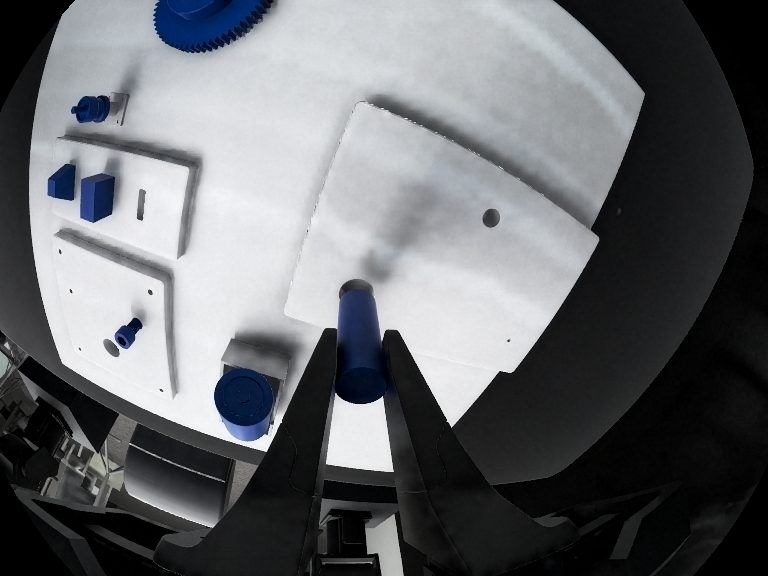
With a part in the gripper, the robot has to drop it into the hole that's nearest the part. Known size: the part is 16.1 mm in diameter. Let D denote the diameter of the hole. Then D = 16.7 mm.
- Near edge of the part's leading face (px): (356, 288)
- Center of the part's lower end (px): (357, 305)
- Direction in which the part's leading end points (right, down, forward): [-0.10, -0.45, 0.89]
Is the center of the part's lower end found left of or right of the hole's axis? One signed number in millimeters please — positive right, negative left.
+0.1
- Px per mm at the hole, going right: 2.1
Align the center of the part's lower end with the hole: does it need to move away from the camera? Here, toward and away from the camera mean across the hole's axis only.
Yes
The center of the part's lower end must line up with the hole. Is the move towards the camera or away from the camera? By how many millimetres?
2.1 mm away
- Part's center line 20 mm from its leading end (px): (358, 331)
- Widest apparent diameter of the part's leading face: 37 px
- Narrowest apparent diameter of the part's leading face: 32 px
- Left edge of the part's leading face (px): (339, 305)
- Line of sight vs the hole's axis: 30 degrees
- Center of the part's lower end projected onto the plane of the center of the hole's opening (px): (356, 291)
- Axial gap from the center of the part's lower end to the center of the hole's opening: 12.5 mm
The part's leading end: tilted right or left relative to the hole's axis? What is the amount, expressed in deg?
0 degrees
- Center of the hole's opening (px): (356, 295)
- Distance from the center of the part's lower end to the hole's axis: 2.1 mm
